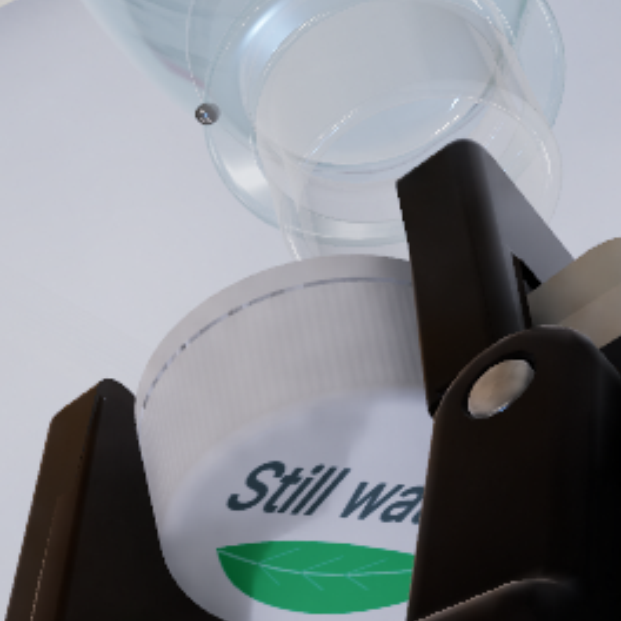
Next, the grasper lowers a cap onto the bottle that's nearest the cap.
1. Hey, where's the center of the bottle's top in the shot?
(423, 204)
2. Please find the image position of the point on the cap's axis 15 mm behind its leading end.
(355, 524)
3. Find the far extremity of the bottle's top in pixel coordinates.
(450, 306)
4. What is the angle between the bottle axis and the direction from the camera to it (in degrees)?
41 degrees
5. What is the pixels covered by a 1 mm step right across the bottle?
11.5
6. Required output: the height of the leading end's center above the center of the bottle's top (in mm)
9.6 mm
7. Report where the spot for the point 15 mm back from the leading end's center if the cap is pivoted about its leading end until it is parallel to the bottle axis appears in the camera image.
(354, 519)
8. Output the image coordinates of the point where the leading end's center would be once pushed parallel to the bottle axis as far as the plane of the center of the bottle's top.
(301, 318)
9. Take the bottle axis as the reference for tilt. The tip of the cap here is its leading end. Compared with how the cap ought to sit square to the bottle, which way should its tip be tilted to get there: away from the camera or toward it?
Away from the camera
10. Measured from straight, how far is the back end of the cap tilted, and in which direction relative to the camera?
3°, away from the camera
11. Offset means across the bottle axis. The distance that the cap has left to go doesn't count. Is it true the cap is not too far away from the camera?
No
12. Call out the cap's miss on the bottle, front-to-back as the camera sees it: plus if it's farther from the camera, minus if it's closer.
+8.7 mm
